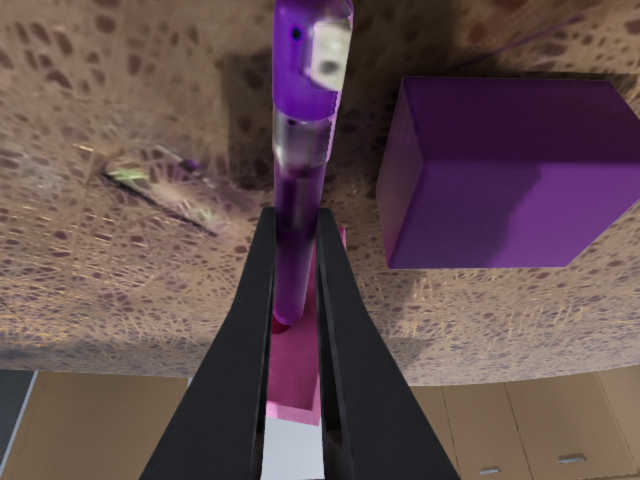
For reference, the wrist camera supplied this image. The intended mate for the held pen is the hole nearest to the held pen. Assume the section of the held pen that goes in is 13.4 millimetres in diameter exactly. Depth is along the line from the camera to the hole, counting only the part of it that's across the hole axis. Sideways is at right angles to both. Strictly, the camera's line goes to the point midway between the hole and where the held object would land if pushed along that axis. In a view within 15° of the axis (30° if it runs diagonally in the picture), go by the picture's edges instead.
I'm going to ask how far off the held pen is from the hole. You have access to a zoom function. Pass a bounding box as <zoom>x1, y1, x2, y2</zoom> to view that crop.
<zoom>240, 250, 340, 350</zoom>
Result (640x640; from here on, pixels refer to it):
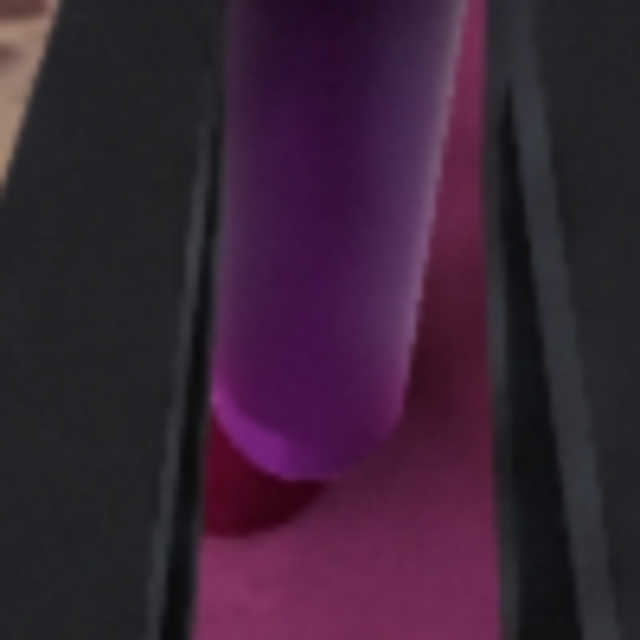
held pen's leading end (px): [306, 406]
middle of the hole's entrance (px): [240, 437]
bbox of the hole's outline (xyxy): [137, 341, 342, 538]
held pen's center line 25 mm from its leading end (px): [320, 242]
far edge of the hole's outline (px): [207, 349]
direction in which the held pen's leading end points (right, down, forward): [-0.10, 0.56, 0.82]
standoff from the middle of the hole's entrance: 2 mm
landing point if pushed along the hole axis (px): [310, 419]
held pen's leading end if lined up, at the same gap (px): [234, 424]
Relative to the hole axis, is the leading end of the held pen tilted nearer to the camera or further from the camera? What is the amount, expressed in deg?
further, 4°
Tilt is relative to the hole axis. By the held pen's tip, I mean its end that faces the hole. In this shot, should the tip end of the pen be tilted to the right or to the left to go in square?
It should be tilted to the right.
